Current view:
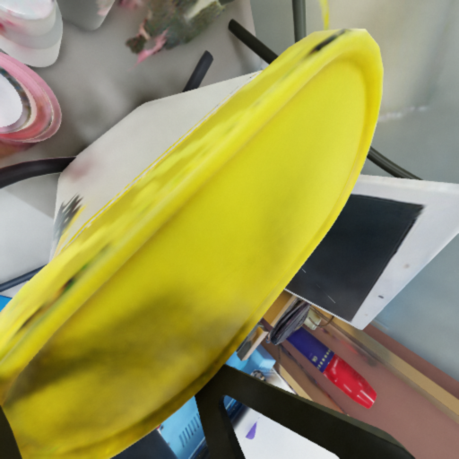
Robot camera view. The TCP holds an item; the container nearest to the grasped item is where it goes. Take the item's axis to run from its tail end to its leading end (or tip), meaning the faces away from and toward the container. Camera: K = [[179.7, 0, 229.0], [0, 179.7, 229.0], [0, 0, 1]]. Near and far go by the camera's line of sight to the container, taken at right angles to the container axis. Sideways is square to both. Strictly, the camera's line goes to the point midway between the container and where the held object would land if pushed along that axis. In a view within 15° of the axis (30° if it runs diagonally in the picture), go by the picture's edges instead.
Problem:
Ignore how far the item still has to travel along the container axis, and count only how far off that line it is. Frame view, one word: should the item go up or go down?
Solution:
up
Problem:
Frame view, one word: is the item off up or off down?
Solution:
down
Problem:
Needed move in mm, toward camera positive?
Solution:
-7 mm
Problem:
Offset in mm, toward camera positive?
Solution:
7 mm
